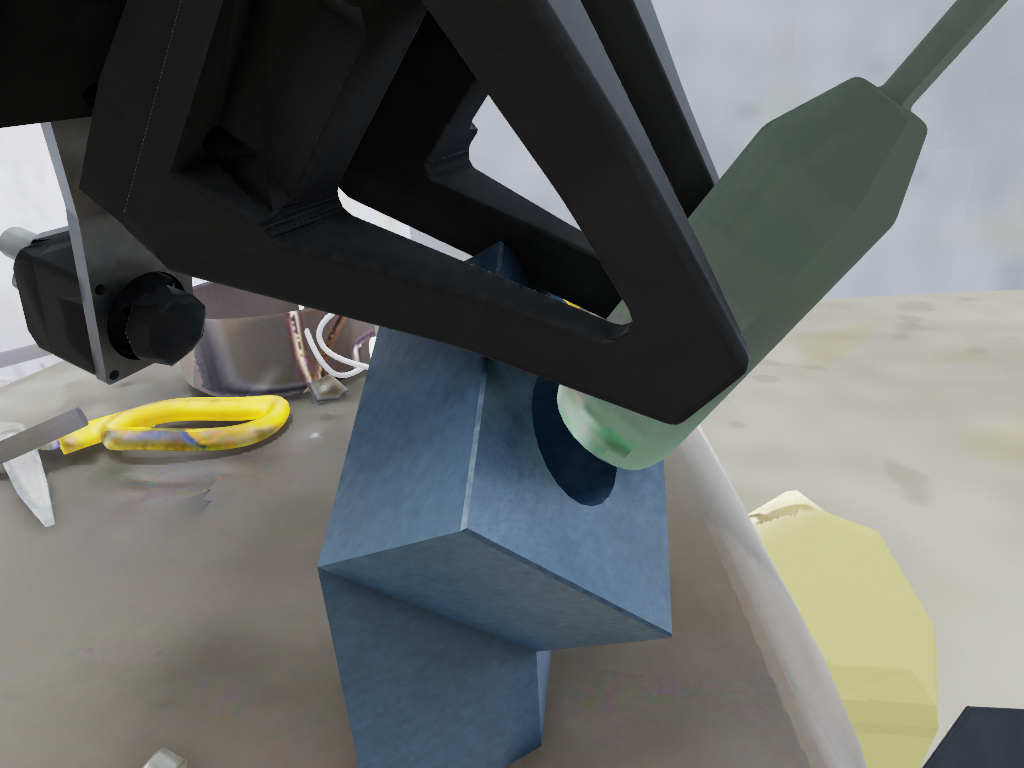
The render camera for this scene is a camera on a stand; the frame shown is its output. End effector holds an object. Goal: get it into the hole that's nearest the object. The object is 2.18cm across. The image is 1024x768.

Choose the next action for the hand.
Tilt the object's rear end 25° toward the bottom of the picture and 10° further from the camera, pivoting on its leading end. Then slide it straight in.
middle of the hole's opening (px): [577, 433]
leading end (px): [607, 422]
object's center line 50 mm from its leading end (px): [830, 170]
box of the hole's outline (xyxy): [531, 364, 616, 506]
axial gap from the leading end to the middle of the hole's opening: 6.1 mm
